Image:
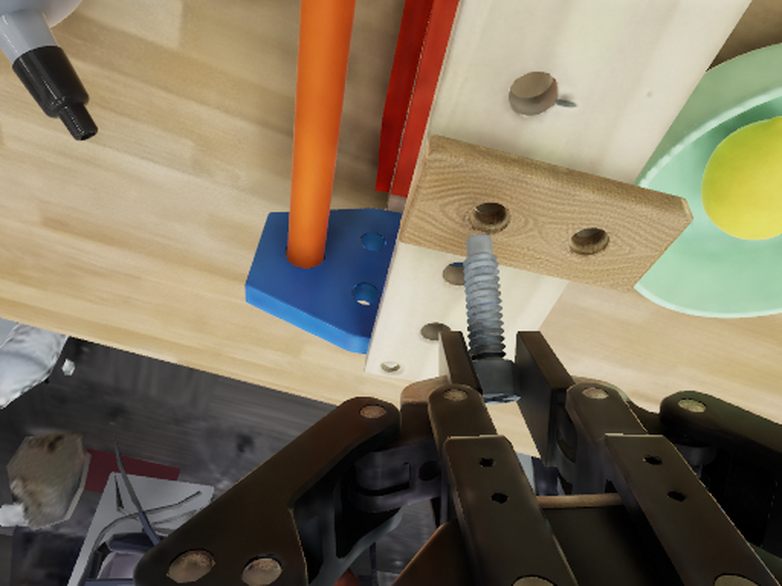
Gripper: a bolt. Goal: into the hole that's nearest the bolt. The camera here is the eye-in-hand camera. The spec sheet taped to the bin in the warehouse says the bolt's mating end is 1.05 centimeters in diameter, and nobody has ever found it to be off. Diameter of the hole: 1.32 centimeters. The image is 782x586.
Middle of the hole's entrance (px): [489, 218]
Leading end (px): [478, 238]
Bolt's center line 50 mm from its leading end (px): [490, 392]
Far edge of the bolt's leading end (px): [479, 244]
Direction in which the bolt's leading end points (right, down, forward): [-0.01, -0.94, 0.35]
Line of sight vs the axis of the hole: 42°
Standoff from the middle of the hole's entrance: 9 mm
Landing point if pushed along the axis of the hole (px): [478, 220]
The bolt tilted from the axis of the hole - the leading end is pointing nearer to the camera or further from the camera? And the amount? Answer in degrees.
Nearer, 20°
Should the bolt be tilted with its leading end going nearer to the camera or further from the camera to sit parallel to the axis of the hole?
Further
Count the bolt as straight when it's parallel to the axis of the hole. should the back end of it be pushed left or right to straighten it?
left
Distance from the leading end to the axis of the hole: 4 mm
